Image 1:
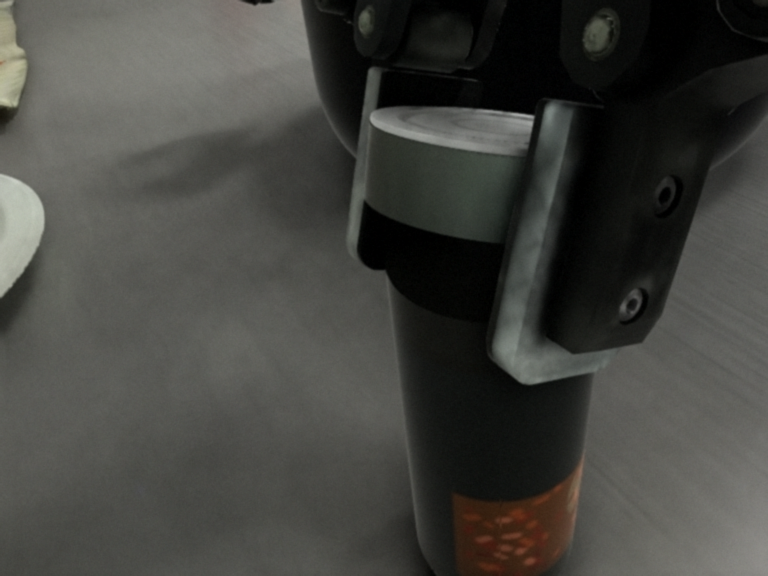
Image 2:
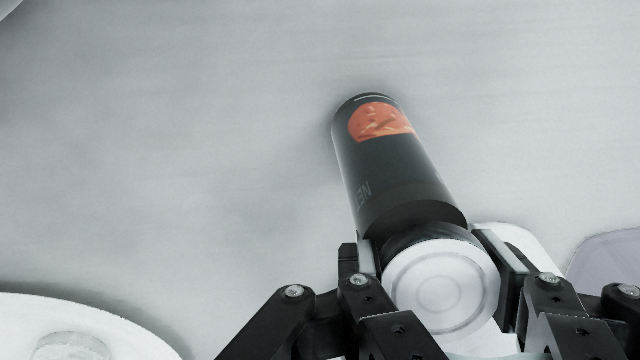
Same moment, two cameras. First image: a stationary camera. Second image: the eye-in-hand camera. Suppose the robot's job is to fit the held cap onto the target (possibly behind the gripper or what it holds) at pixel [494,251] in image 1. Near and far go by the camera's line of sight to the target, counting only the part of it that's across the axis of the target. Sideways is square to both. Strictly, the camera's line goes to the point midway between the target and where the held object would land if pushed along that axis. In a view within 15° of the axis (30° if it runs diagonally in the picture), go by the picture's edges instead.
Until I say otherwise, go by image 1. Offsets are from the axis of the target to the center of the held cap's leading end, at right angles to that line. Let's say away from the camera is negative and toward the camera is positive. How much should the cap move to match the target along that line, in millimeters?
-4 mm

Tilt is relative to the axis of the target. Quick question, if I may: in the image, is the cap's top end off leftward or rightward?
It is off 9° rightward.

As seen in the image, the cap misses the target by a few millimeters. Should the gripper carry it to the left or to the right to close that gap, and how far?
To the right, 2 mm

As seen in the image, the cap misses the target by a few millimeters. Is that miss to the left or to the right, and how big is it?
To the left, 2 mm

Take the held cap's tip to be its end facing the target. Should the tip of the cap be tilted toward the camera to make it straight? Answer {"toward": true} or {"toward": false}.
{"toward": false}

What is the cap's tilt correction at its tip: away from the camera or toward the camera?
The tip needs 16° away from the camera.
